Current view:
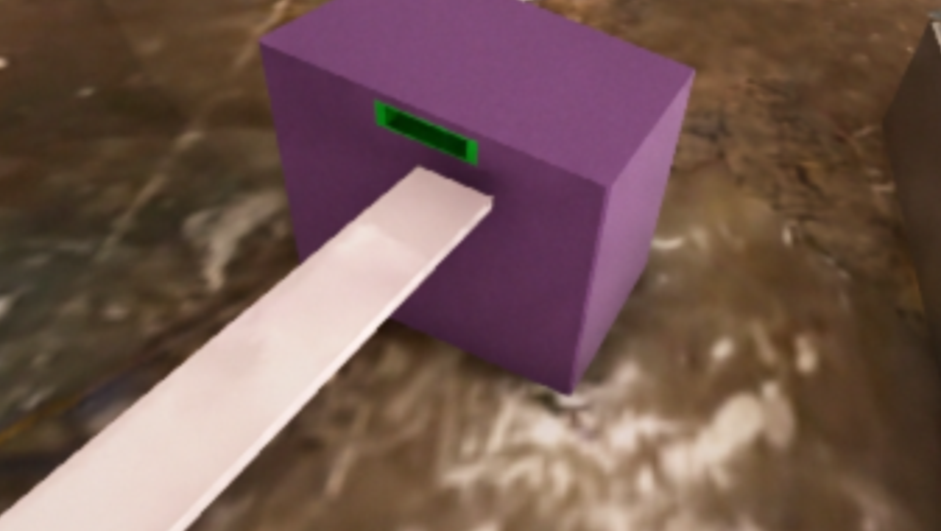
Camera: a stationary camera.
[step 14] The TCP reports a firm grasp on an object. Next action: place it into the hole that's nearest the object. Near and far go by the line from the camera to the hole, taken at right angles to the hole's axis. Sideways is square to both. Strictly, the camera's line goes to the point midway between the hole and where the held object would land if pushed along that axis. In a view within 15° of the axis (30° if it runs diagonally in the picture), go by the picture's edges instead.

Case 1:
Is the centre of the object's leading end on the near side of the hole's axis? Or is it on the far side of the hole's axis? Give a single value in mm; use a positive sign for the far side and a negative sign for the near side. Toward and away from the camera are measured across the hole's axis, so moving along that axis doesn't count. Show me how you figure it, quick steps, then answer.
Leading end at (455,187), hole at (426,133)
Gap along the axis ≈ 5.2 mm
Pushed straight in, it lands at (472,170)
Its miss has a component of 3.9 px to the near side
Scale that way ≈ 3.32 px/mm
Offset = 3.9 / 3.32 = 1.2 mm
Final answer: -1.2
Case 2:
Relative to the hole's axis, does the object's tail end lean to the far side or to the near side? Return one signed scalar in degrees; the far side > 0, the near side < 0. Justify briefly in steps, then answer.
If it were straight, the object would be seen about 56° from end-on
It's seen about 53° from end-on
Its tail end leans 56 - 53 = 3° to the near side, so its leading end points to the far side
Final answer: -3
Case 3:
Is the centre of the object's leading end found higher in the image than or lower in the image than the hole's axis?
lower
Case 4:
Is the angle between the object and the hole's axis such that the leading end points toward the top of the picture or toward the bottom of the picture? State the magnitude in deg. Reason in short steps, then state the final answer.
Leading end at (455,187)
50 mm back along its center line: (197,427)
If it were straight, that would be at (201,438)
The difference has a component of 10.7 px toward the top of the picture
At about 8.3 px/mm, that's 10.7 / 8.3 = 1.3 mm
Its tail end leans asin(1.3 / 50) = 1° that way, so its leading end points toward the bottom of the picture
Final answer: down, 1 degree
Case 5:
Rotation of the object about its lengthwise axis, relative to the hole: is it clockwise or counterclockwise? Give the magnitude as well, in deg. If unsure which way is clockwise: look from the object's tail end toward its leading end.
0 degrees
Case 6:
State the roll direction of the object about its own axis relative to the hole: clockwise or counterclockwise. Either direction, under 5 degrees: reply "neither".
neither
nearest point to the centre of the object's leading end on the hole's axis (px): (407,149)
